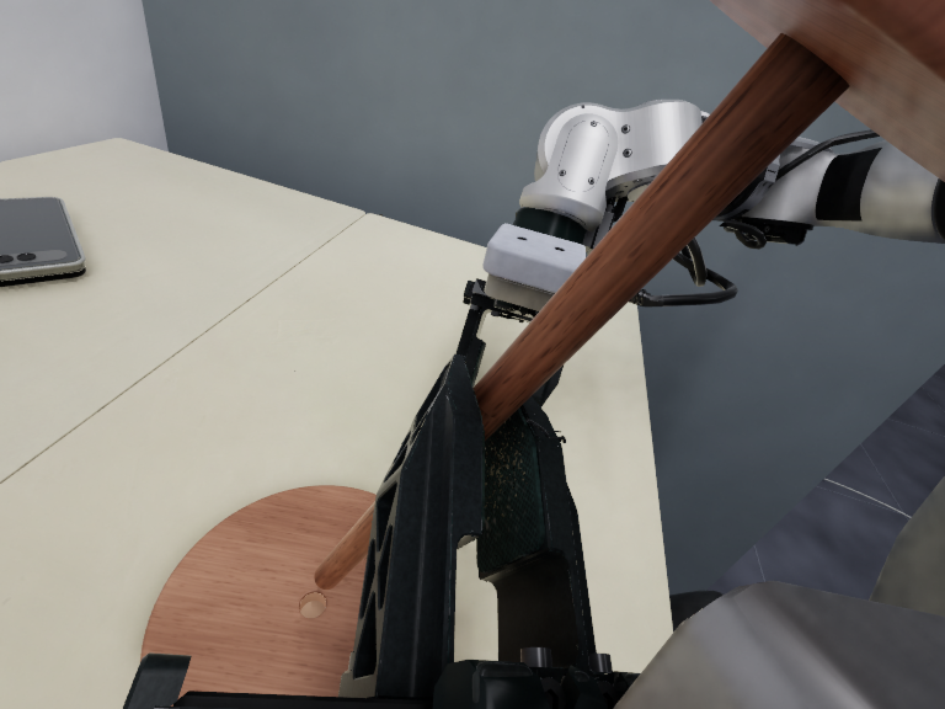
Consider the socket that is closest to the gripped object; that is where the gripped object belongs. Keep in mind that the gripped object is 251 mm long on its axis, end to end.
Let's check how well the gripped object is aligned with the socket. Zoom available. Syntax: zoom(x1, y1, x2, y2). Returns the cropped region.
zoom(250, 490, 430, 670)
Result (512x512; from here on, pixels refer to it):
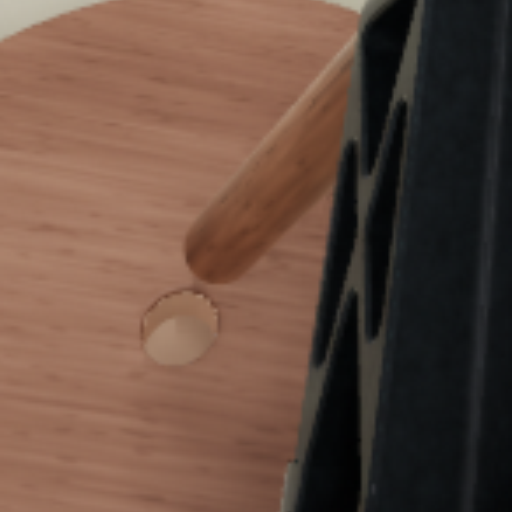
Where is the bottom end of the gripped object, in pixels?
(220, 246)
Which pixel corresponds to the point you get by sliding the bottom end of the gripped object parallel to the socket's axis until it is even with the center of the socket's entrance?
(216, 339)
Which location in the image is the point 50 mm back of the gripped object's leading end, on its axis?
(323, 137)
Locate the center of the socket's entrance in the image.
(180, 326)
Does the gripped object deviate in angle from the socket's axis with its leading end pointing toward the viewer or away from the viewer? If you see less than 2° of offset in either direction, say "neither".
Away
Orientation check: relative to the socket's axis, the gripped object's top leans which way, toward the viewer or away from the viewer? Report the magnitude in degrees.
Toward, 12°
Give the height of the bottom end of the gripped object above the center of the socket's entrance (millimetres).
33.1 mm
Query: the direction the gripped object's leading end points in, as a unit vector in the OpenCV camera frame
[-0.48, 0.60, 0.64]
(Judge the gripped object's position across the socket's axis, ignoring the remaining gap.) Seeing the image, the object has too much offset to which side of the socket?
The right
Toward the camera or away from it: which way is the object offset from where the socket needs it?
Toward
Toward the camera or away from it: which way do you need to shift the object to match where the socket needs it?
Away
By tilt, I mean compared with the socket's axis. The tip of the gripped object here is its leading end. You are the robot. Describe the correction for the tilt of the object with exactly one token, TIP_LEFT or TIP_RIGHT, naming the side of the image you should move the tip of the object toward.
TIP_RIGHT
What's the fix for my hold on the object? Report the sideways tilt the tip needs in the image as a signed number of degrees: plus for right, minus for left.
15°
